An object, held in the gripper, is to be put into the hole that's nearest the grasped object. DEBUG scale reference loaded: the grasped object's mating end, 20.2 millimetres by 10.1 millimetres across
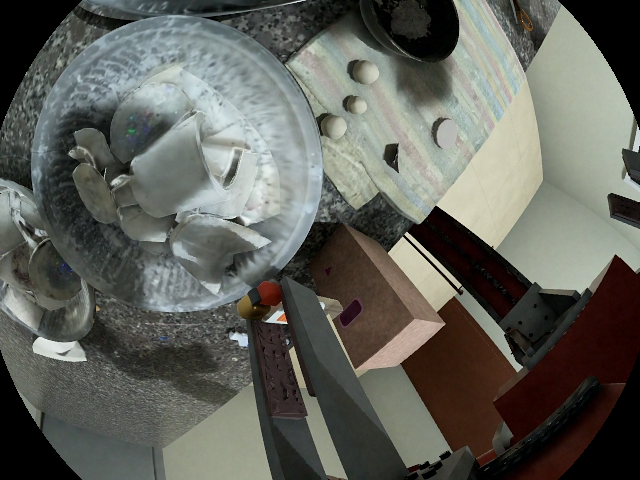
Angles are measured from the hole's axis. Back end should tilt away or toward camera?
away

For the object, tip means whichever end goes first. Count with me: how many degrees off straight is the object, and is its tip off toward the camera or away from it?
18 degrees, away from the camera.

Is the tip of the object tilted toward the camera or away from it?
away

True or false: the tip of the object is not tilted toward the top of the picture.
False

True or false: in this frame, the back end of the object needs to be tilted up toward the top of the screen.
True

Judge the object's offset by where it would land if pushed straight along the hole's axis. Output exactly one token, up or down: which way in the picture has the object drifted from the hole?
down

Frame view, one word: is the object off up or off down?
down

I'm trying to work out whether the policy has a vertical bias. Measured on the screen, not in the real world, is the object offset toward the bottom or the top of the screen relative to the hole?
Bottom
